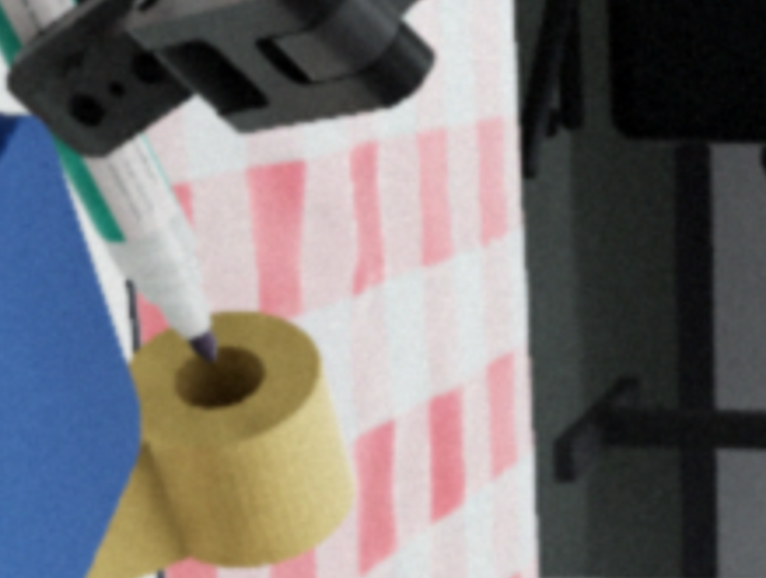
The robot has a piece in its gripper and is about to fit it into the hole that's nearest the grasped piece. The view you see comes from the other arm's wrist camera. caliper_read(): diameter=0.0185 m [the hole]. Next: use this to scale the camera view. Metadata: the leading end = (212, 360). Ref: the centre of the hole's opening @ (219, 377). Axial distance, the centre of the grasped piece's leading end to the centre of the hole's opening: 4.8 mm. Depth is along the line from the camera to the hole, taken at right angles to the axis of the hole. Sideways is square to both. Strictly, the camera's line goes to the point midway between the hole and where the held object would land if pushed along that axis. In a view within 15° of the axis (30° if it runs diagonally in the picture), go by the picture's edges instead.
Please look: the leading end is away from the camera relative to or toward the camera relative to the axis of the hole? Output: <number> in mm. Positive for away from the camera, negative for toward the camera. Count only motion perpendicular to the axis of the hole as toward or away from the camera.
-0.3

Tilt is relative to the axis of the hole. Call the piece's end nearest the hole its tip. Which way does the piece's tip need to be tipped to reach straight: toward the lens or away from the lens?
Away from the lens, by 5°.

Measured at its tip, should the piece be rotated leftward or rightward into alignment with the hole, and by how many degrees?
Leftward, 8°

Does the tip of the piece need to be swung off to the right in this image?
No.
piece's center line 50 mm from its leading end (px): (105, 155)
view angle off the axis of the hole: 50°
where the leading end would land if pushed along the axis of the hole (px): (218, 378)
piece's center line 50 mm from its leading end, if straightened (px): (147, 154)
